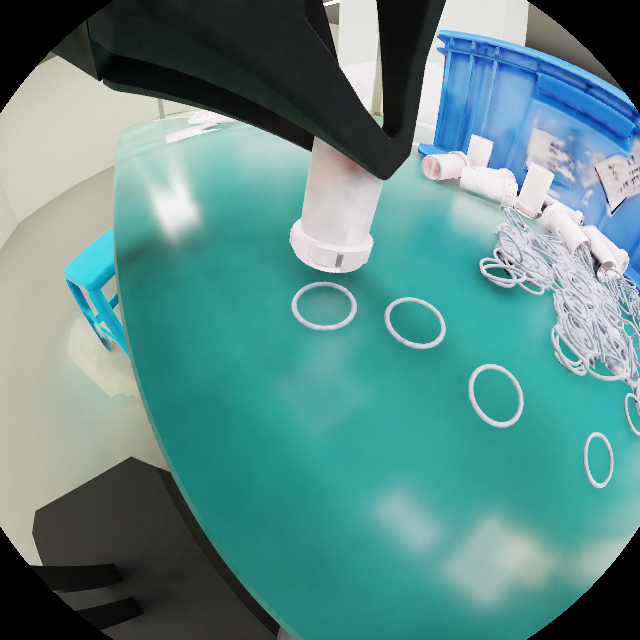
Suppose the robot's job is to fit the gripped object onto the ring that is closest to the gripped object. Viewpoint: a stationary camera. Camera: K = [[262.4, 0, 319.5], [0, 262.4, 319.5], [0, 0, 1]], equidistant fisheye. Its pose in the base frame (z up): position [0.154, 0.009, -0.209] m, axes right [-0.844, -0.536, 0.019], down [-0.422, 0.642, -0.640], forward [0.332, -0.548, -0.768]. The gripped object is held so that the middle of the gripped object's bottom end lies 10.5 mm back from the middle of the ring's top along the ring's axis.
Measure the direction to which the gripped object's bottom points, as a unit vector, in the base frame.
[0.06, 0.18, -0.98]
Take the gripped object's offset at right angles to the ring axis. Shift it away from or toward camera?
Toward
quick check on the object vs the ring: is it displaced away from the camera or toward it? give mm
away from the camera, 15.7 mm
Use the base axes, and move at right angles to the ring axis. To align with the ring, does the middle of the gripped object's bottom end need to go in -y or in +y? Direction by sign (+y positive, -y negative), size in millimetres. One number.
+14.0
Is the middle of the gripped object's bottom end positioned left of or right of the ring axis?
right
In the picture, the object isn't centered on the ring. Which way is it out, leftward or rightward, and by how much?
Rightward, 0.7 mm
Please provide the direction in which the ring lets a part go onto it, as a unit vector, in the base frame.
[0.00, 0.00, -1.00]
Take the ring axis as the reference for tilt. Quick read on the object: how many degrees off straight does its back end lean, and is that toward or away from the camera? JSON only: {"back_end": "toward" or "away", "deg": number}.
{"back_end": "away", "deg": 7.3}
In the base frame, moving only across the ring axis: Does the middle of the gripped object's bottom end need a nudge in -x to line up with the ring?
yes
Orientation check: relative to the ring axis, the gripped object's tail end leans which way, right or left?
right
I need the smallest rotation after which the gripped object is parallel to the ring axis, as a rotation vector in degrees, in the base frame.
[-10, 4, 0]
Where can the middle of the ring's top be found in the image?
(324, 303)
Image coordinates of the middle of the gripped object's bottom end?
(328, 254)
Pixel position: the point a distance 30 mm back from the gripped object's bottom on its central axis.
(345, 179)
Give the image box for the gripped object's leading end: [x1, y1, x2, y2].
[294, 239, 362, 274]
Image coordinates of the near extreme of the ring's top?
(323, 329)
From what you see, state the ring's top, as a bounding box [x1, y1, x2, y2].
[291, 281, 356, 329]
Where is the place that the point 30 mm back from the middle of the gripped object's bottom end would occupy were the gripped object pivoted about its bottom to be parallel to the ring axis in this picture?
(332, 180)
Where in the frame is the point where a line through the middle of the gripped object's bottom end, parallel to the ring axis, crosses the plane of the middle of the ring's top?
(327, 275)
